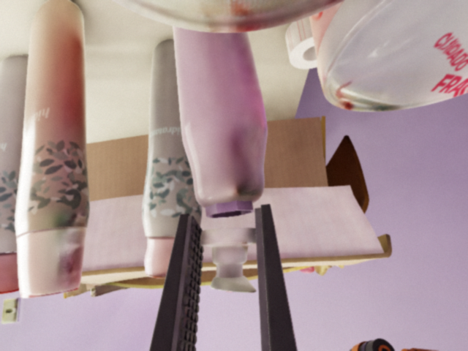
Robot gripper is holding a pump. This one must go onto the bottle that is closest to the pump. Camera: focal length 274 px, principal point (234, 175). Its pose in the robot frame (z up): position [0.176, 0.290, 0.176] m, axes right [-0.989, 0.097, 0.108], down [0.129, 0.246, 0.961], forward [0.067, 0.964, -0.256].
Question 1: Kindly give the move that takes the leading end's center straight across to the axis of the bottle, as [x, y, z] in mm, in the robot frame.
[-0.7, 0.1, 0.0]
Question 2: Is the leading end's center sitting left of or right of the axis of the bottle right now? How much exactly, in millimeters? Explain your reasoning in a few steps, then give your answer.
Leading end at (231, 229), bottle at (231, 214)
Gap along the axis ≈ 8.0 mm
Pushed straight on, it lands at (229, 214)
Its miss has a component of 1.3 px left
Scale that way ≈ 1.88 px/mm
Offset = 1.3 / 1.88 = 0.7 mm
Answer: Left, 0.7 mm
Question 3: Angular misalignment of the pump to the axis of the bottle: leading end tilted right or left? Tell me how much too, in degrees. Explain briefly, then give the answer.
Leading end at (231, 229)
20 mm back along its center line: (232, 270)
If it were straight, that would be at (235, 269)
The difference has a component of 3.2 px left
At about 1.99 px/mm, that's 3.2 / 1.99 = 1.6 mm
Its rear end leans asin(1.6 / 20) = 5° that way, so its leading end points right
Answer: Right, 5°
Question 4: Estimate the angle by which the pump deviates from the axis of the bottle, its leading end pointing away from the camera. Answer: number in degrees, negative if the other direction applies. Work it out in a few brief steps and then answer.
If it were straight, the pump would be seen about 86° from end-on
It's seen about 84° from end-on
Its rear end leans 86 - 84 = 2° toward the camera, so its leading end points away from the camera
Answer: 2
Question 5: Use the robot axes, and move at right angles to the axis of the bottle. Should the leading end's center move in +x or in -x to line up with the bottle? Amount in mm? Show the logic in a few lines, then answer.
Move right ≈ 0.7 mm, along [-1.00, 0.10, 0.00]
Move away from the camera ≈ 0.0 mm, along [0.10, 1.00, 0.00]
x: 0.7 × -1.0 + 0.0 × 0.1 = -0.7 mm
Answer: -x, 0.7 mm
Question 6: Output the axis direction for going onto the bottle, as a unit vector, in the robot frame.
[0.00, 0.00, -1.00]
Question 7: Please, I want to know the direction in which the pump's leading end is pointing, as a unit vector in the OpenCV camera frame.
[-0.03, -0.96, 0.29]
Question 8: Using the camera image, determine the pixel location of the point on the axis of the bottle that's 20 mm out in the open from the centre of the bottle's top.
(235, 253)
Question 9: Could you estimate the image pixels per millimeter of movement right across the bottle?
1.9
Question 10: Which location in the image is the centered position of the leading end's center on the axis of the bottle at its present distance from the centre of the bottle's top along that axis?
(232, 229)
